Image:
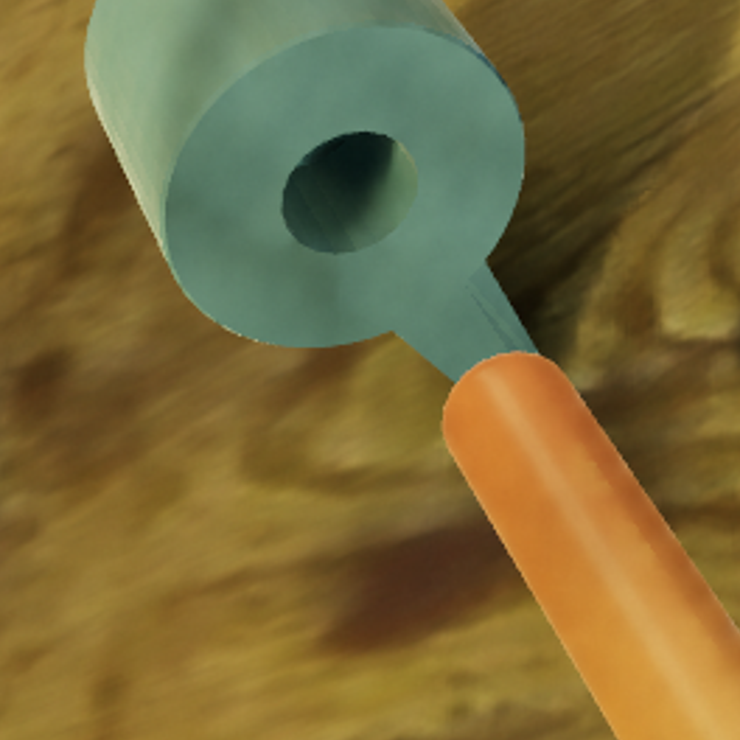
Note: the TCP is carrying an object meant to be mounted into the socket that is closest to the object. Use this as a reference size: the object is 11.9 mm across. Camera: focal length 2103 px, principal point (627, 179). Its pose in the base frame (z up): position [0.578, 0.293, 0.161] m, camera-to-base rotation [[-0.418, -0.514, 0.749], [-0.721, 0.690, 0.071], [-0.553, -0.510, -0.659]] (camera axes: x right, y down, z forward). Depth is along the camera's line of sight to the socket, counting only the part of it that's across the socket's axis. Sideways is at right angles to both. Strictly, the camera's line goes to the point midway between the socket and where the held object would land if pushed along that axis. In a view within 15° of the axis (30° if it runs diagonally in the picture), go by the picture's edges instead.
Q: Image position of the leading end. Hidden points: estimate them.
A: (495, 393)
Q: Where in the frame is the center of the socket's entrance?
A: (350, 193)
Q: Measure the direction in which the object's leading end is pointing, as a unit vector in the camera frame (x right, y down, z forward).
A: [-0.42, -0.52, 0.74]
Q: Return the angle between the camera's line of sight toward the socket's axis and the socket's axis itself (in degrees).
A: 37°
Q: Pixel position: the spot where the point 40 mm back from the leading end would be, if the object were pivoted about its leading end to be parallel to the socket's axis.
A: (696, 713)
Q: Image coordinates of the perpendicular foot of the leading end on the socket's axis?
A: (469, 386)
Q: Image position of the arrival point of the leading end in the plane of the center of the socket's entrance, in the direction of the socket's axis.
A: (375, 201)
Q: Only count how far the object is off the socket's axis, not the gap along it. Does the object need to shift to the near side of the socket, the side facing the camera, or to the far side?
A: near
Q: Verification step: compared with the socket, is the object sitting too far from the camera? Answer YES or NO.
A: YES
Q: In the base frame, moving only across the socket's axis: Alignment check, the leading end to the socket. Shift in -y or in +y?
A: +y
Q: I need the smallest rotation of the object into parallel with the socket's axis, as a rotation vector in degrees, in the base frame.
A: [0, 1, 0]
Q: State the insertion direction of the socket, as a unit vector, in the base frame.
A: [1.00, 0.00, 0.00]
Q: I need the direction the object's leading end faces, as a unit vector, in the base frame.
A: [1.00, 0.00, 0.01]
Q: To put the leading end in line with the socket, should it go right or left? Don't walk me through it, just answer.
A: left
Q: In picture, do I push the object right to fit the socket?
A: No
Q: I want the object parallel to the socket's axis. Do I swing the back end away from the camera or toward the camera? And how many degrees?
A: toward, 1°
